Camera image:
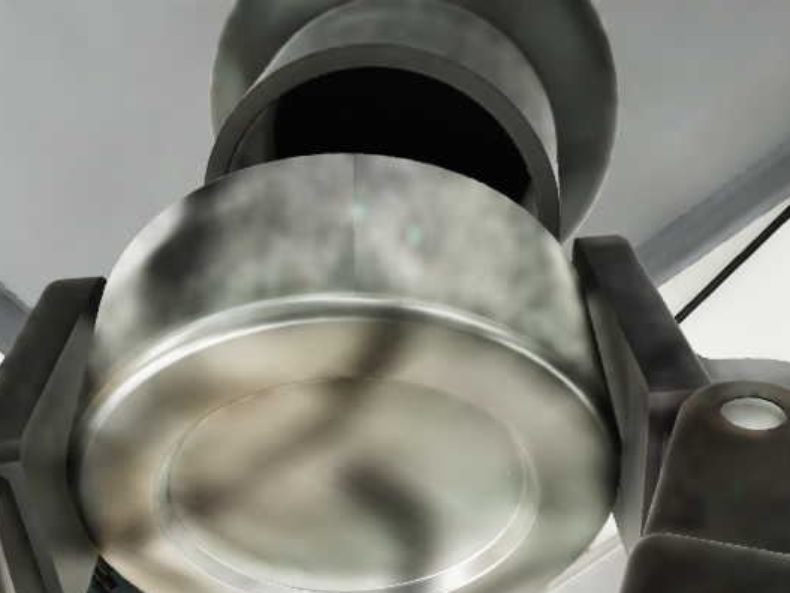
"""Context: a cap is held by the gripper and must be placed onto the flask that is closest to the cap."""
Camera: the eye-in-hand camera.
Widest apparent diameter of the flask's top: 362 px
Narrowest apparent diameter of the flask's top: 329 px
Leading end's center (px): (346, 353)
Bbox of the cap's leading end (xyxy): [98, 151, 588, 499]

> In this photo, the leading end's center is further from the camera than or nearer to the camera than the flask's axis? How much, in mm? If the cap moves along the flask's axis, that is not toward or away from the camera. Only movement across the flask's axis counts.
5.3 mm further

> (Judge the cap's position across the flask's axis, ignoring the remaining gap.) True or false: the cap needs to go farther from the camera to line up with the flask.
False

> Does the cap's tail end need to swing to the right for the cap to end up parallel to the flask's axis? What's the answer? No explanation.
No

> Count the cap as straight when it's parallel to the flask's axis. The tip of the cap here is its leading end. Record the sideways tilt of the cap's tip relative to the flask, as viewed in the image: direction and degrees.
Left, 12°
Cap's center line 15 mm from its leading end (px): (348, 451)
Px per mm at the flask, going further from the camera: 6.7
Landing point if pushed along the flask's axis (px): (373, 261)

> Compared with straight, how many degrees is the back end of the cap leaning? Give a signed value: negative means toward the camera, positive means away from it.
+12°

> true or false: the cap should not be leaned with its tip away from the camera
false
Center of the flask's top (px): (378, 226)
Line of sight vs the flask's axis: 24°
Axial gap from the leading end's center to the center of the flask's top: 25.5 mm
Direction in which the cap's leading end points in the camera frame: [-0.05, -0.71, 0.70]
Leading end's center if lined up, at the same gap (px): (352, 314)
